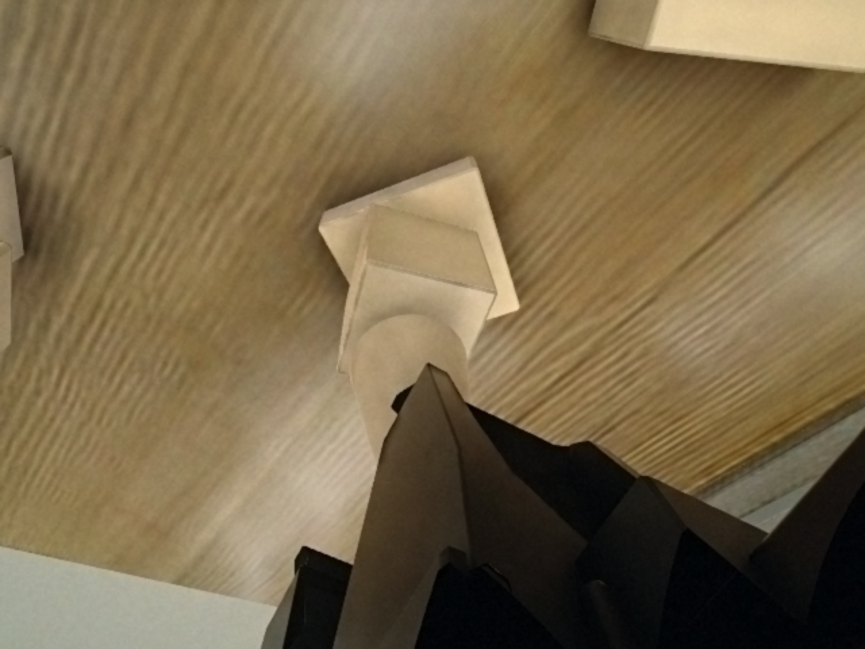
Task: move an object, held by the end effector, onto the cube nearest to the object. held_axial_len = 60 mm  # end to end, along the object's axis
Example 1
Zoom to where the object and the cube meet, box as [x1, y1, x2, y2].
[170, 160, 530, 520]
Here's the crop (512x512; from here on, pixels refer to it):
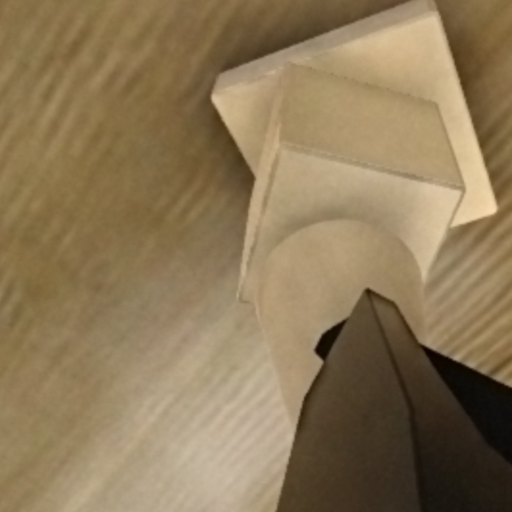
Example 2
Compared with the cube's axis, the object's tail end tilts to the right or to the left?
Right
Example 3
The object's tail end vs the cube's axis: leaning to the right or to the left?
Right
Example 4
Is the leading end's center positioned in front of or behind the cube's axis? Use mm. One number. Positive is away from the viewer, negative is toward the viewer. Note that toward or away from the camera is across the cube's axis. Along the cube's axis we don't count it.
1.0
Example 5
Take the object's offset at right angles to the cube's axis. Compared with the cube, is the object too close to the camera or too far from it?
Too far
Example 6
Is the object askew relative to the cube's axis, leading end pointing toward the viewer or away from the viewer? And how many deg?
Away, 12°
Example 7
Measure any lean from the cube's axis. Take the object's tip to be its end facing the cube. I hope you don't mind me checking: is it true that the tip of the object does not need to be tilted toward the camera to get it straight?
No
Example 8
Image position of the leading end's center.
(340, 294)
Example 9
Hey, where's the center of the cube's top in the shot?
(347, 248)
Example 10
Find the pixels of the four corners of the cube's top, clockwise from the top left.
(276, 142), (471, 188), (403, 332), (235, 303)
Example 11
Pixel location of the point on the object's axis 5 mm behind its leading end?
(343, 312)
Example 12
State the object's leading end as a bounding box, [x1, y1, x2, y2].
[255, 217, 422, 362]
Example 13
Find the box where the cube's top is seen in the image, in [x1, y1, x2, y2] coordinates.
[235, 142, 471, 332]
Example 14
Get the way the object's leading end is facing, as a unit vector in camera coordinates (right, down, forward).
[-0.14, -0.42, 0.90]
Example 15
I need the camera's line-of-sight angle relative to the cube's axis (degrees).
38°
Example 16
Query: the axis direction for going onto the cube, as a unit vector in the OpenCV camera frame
[-0.08, -0.60, 0.80]
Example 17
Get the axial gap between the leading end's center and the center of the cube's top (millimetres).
9.4 mm
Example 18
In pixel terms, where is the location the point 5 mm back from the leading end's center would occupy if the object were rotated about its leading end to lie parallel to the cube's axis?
(341, 318)
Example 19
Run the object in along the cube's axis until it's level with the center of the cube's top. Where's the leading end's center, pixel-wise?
(337, 254)
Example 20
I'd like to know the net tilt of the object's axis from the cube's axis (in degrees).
12°
